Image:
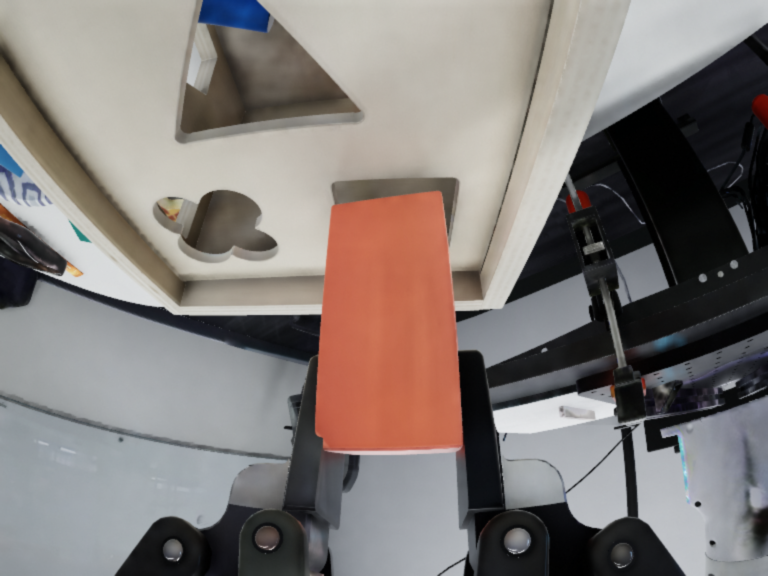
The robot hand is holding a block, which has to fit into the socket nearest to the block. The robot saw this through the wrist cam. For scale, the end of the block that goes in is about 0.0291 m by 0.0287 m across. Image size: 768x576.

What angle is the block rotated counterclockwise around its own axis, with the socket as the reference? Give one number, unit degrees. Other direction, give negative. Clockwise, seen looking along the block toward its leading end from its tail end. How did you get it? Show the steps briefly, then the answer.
Across its leading end, its midline runs from [346, 234] to [445, 221]
Matched to the socket, that would run from [344, 230] to [445, 226]
So it's rolled about 9° counterclockwise
Answer: 9
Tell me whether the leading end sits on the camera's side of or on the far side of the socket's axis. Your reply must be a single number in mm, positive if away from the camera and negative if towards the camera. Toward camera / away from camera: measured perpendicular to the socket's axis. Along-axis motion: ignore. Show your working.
Leading end at [395, 228], socket at [396, 219]
Gap along the axis ≈ 6.5 mm
Pushed straight in, it lands at [394, 210]
Its miss has a component of 8.7 px towards the camera
Scale that way ≈ 2.1 px/mm
Offset = 8.7 / 2.1 = 4.1 mm
Answer: -4.1
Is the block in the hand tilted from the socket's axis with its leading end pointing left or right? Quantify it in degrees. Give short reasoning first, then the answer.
Leading end at [395, 228]
50 mm back along its center line: [399, 409]
If it were straight, that would be at [397, 408]
The difference has a component of 1.9 px right
At about 4.4 px/mm, that's 1.9 / 4.4 = 0.4 mm
Its tail end leans asin(0.4 / 50) = 0° that way
Answer: 0°
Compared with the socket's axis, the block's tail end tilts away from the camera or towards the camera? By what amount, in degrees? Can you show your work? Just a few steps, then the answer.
Leading end at [395, 228]
50 mm back along its center line: [399, 409]
If it were straight, that would be at [397, 408]
The difference has a component of 0.4 px away from the camera
At about 0.7 px/mm, that's 0.4 / 0.7 = 0.6 mm
Its tail end leans asin(0.6 / 50) = 1° that way, so its leading end points towards the camera
Answer: away, 1°
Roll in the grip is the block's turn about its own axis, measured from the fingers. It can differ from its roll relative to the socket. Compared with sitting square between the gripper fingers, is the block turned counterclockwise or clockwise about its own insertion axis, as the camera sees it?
Counterclockwise
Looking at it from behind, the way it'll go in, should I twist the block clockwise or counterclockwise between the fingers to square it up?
clockwise
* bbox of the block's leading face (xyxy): [330, 187, 449, 259]
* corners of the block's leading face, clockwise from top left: [330, 203], [441, 187], [449, 249], [359, 259]
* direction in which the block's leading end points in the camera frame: [-0.01, -0.89, 0.45]
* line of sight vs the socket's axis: 52°
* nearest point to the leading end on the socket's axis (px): [397, 236]
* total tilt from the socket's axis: 1°
